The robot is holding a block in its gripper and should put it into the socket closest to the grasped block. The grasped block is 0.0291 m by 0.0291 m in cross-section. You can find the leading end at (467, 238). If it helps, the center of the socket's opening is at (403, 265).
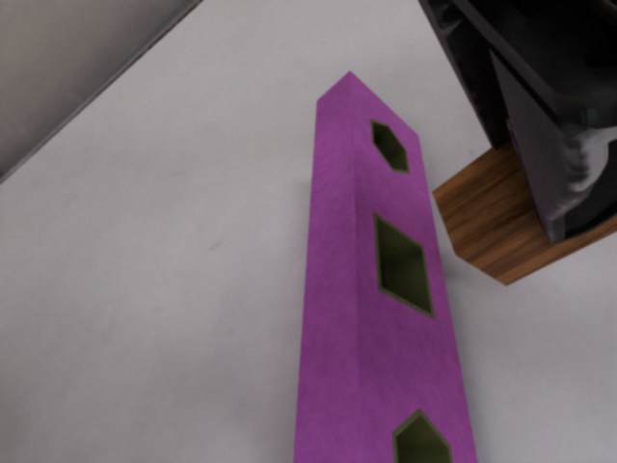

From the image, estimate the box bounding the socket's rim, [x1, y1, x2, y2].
[376, 217, 431, 313]
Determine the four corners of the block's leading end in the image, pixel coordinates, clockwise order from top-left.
(431, 191), (477, 224), (506, 287), (455, 255)
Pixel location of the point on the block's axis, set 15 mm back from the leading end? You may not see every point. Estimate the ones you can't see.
(507, 214)
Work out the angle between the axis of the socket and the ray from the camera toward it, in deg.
62°
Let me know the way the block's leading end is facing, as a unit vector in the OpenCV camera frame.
[-0.62, 0.54, 0.57]
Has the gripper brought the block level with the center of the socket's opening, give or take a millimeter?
No
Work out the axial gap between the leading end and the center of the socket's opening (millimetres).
26.8 mm
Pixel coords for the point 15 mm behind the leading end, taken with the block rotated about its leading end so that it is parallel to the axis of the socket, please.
(511, 220)
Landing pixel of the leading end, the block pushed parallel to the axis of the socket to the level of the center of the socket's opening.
(404, 265)
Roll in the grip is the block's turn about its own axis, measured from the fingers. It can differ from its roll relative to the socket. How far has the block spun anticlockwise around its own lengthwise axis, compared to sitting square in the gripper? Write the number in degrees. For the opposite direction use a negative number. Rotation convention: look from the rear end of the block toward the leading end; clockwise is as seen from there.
-9
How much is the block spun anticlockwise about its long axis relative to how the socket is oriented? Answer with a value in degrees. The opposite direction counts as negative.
0
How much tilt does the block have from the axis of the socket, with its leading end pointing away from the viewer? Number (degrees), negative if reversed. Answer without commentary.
-1
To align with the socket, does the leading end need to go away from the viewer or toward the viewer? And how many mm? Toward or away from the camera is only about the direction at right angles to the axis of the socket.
Toward, 0.4 mm
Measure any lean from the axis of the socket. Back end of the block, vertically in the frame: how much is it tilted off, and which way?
9°, up
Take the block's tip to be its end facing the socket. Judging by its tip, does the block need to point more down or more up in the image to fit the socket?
up
